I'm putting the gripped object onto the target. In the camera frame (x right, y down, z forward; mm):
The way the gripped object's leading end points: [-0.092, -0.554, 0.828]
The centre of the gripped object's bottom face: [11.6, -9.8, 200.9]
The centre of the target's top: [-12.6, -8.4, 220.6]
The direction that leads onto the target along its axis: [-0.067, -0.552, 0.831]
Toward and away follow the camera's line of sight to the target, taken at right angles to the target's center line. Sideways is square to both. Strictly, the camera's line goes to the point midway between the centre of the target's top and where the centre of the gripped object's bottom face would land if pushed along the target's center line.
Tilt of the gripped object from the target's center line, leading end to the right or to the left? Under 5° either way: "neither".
neither
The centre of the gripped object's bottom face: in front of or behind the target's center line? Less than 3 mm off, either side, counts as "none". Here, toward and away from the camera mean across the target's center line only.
in front
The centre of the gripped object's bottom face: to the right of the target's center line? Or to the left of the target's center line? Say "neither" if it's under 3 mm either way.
right
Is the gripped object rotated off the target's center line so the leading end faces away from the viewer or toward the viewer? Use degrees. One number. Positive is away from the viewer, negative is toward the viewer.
0
